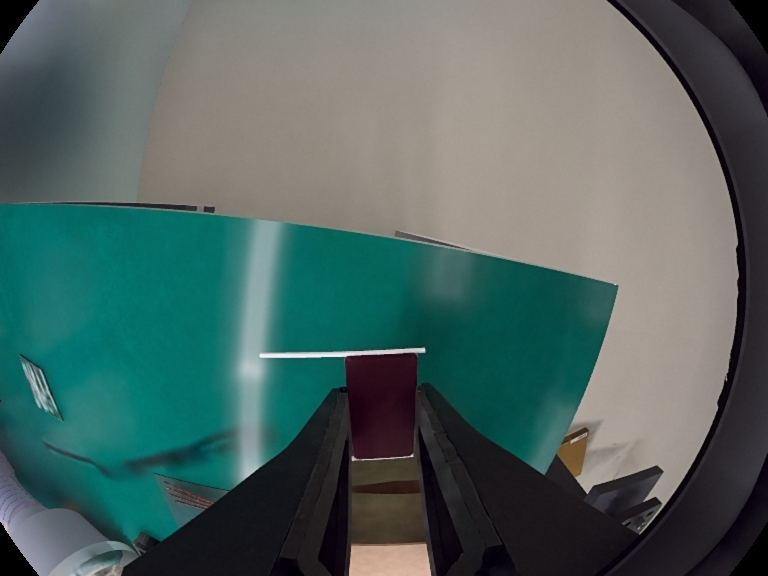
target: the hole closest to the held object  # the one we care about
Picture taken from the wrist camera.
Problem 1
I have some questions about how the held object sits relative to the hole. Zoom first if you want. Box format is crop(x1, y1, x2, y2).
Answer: crop(200, 196, 580, 576)
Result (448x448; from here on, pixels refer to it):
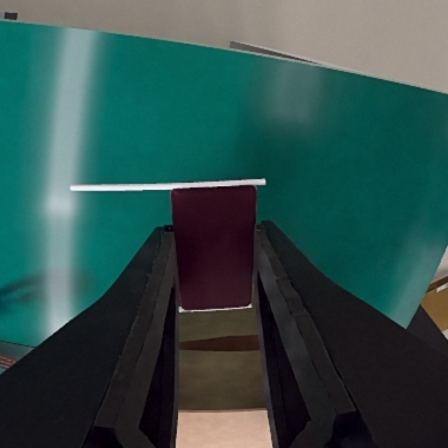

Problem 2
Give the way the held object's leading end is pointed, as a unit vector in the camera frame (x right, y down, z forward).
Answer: [0.02, 0.98, 0.20]

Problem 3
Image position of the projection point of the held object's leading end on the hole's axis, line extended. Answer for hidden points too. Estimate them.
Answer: (231, 290)

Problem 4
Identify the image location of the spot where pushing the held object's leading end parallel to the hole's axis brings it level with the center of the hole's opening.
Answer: (179, 363)

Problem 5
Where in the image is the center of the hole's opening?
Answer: (226, 343)

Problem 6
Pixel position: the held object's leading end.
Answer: (178, 310)

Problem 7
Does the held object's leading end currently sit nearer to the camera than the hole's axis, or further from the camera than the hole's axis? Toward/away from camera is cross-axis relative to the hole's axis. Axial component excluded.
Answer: Nearer

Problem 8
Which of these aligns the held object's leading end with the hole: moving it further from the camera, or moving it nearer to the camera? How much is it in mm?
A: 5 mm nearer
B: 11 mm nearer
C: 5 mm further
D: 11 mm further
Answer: D

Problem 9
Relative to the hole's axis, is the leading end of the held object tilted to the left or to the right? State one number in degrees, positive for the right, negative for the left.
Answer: 4

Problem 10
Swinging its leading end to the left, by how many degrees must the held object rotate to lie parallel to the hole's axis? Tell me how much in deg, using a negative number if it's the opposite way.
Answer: 4

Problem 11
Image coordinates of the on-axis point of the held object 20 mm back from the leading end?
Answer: (173, 259)

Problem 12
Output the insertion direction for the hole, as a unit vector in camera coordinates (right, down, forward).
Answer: [-0.04, 0.98, 0.21]

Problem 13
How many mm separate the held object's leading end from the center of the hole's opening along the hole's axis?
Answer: 28 mm
